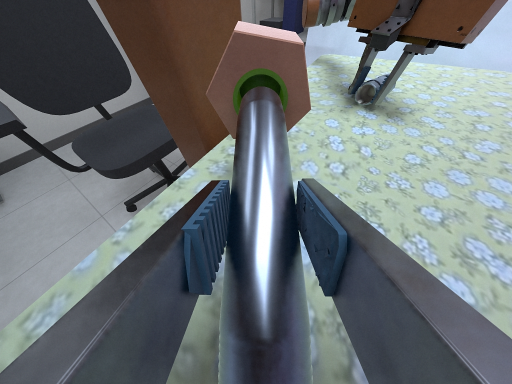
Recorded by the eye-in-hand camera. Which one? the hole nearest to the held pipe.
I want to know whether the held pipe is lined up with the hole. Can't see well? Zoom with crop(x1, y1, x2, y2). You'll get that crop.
crop(90, 40, 370, 320)
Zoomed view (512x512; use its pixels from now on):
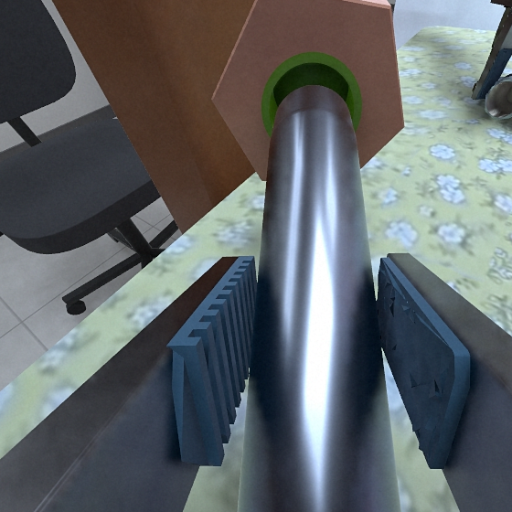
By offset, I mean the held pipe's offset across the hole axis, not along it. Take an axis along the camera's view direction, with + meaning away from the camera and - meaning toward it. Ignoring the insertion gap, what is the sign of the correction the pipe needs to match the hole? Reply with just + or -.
+
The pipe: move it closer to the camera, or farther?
Farther
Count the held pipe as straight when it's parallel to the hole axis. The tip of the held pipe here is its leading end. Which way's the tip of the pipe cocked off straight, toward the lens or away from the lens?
Toward
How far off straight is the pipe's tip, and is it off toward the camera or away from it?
9.1°, toward the camera
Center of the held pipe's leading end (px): (312, 122)
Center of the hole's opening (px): (311, 114)
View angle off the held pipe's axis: 34.1 deg
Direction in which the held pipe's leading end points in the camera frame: [0.00, -0.90, 0.44]
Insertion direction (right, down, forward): [0.00, -0.81, 0.58]
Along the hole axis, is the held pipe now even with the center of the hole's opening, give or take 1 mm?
No
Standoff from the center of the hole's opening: 11 mm
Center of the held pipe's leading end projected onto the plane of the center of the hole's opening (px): (312, 109)
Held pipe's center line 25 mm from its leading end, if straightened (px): (313, 157)
